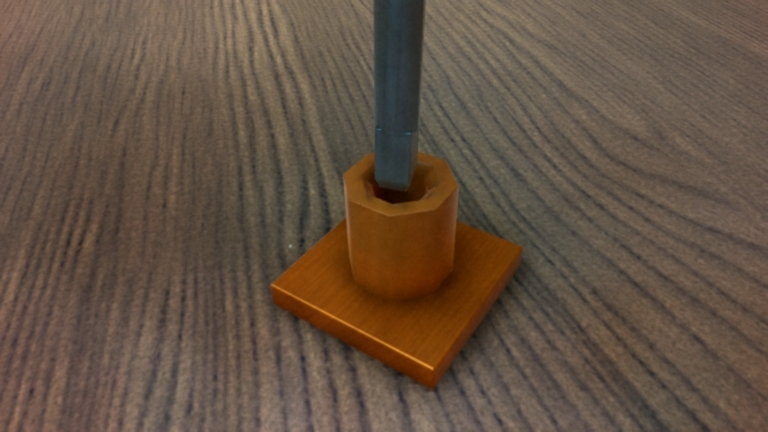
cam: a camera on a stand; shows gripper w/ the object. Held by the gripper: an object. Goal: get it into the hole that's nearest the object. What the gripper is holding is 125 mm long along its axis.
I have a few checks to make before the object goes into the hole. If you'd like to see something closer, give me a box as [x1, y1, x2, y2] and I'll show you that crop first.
[310, 50, 510, 250]
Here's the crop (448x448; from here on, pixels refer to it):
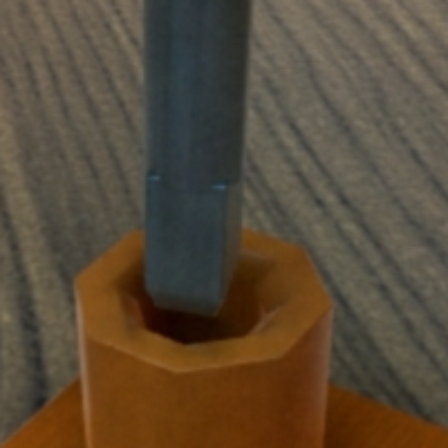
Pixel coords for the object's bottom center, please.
[192, 296]
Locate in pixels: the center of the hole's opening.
[201, 289]
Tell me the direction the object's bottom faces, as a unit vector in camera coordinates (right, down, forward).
[0.00, 0.77, 0.64]
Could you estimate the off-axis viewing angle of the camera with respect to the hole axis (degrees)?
54
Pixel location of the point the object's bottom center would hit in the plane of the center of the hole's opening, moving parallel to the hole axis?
[192, 321]
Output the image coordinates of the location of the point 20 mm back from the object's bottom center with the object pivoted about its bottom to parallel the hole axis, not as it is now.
[191, 121]
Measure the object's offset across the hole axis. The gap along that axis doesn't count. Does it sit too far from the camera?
No.
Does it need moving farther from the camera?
Yes.
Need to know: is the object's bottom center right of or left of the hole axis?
Left
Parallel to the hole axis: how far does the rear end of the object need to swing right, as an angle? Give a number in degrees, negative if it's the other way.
-1
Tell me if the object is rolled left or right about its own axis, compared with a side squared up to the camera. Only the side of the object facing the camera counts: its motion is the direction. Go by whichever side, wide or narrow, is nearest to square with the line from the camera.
Left
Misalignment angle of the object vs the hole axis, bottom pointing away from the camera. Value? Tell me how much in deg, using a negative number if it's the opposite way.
0
